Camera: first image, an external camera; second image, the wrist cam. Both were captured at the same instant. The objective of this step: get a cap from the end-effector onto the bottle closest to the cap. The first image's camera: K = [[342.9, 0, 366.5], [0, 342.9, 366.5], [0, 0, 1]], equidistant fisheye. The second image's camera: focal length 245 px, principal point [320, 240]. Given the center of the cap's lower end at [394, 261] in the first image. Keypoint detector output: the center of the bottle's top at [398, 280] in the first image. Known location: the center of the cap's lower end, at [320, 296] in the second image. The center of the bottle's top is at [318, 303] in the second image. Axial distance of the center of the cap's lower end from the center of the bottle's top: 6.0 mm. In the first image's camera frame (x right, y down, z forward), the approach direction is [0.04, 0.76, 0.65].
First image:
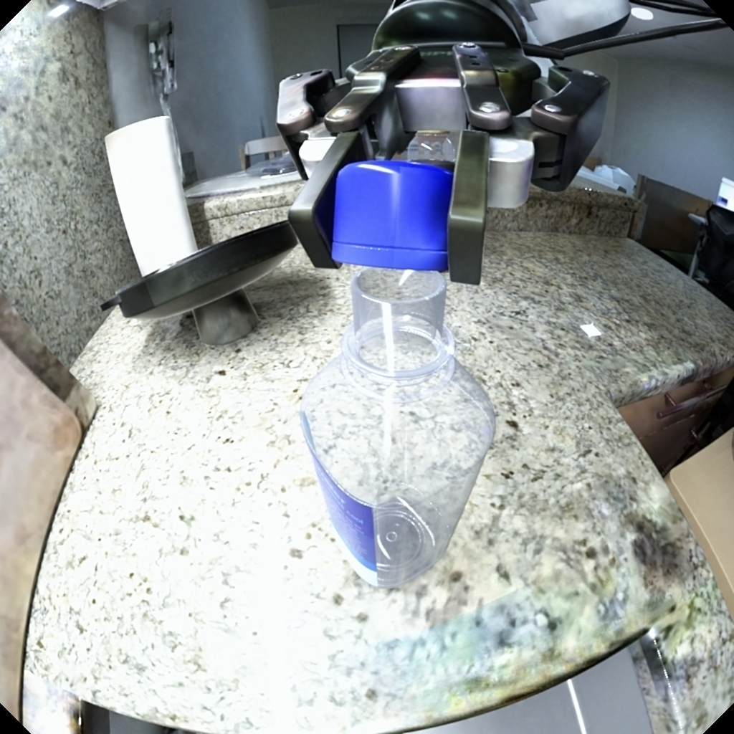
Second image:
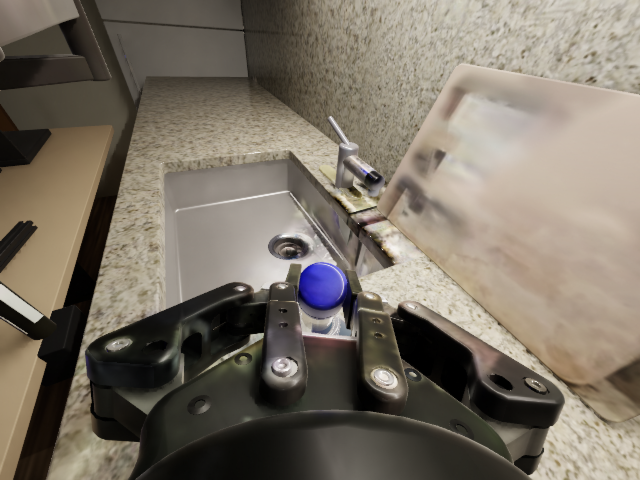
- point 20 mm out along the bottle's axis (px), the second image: [320, 285]
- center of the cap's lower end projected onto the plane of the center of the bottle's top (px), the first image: [394, 282]
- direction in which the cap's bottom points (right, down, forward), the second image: [-0.06, 0.52, 0.85]
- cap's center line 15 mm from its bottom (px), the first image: [398, 202]
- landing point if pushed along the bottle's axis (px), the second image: [320, 301]

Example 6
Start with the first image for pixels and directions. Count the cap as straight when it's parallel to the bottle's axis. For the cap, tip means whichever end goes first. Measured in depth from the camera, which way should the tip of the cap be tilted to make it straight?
Away from the camera

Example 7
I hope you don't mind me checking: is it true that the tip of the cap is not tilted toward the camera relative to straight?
No

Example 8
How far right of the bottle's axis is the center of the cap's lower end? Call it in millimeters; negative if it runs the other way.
-1.2

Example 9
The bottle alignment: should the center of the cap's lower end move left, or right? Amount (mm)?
1.2 mm right
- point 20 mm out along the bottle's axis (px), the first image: [398, 206]
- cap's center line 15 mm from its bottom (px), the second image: [322, 288]

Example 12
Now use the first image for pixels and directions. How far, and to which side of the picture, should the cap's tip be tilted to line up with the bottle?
4° to the right

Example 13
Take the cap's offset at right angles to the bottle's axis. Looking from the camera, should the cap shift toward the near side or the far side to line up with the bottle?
Far side

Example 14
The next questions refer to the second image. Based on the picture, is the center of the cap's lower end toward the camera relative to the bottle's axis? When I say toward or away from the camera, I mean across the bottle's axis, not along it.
no

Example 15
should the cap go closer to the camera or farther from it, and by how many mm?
closer to the camera, 1.8 mm
